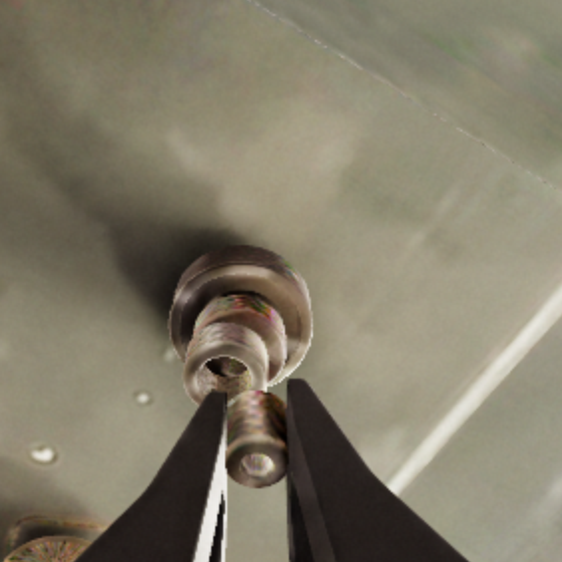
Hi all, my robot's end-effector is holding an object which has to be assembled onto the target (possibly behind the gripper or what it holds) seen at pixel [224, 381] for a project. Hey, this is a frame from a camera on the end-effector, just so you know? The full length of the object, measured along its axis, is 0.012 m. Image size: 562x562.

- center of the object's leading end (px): [256, 411]
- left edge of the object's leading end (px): [224, 410]
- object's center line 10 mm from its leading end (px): [257, 455]
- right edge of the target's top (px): [268, 384]
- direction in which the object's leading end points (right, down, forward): [0.04, -0.48, 0.88]
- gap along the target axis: 6 mm
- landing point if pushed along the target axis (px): [256, 391]
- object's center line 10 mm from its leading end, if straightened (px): [256, 449]
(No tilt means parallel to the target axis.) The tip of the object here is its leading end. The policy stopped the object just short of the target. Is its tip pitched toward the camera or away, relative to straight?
Its tip is pitched toward the camera.
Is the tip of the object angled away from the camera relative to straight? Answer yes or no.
no
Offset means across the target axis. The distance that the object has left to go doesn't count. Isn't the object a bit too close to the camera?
No
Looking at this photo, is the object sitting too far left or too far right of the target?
It's sitting too far right.
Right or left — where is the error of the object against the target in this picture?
Right
